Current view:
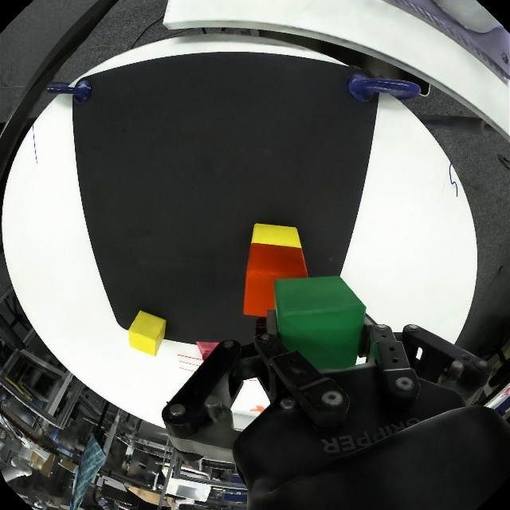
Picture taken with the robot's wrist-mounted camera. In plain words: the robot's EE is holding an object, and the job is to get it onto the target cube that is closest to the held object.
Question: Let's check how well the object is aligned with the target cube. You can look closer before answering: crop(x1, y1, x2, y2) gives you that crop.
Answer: crop(210, 230, 400, 420)
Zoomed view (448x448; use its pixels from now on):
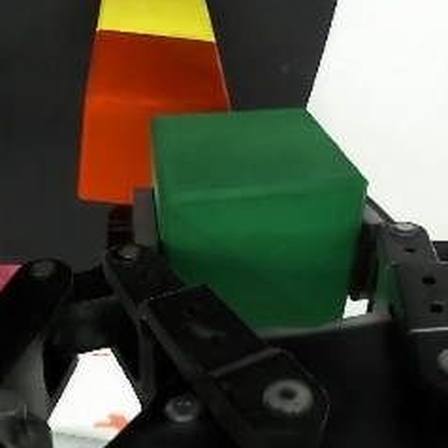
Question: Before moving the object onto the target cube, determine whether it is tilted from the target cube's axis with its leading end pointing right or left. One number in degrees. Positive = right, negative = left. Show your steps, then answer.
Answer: Leading end at (228,181)
30 mm back along its center line: (248,233)
If it were straight, that would be at (240,253)
The difference has a component of 8.0 px right
At about 3.6 px/mm, that's 8.0 / 3.6 = 2.2 mm
Its tail end leans asin(2.2 / 30) = 4° that way, so its leading end points left
=> -4
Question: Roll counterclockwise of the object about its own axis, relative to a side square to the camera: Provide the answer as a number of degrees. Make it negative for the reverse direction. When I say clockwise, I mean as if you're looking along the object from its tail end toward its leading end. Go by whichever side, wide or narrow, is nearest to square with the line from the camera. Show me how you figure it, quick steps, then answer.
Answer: Across its leading end, its midline runs from (152,186) to (301,175)
Square to the camera, that would run from (157,208) to (299,152)
So it's rolled about 20° clockwise
=> -20
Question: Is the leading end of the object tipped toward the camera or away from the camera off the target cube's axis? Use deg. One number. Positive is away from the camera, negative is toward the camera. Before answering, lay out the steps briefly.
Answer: If it were straight, the object would be seen about 44° from end-on
It's seen about 31° from end-on
Its tail end leans 44 - 31 = 13° toward the camera, so its leading end points away from the camera
=> 13
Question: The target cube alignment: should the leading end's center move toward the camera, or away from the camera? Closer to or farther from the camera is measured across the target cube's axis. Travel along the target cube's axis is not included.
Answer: away
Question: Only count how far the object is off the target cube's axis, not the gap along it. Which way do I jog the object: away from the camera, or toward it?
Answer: away
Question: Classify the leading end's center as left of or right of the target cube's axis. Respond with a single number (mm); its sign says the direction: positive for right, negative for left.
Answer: 25.7
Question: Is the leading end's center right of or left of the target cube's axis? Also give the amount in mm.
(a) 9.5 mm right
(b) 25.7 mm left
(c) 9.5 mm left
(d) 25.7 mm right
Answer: d
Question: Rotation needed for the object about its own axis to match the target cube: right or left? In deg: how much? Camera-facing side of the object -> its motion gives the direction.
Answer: 9° right
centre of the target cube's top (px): (150,160)
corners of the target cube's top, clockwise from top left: (86,97), (231,111), (203,212), (78,201)
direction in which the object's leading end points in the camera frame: [0.02, -0.27, 0.96]
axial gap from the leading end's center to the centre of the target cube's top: 20.0 mm
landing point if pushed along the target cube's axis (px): (222,142)
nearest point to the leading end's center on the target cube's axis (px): (150,199)
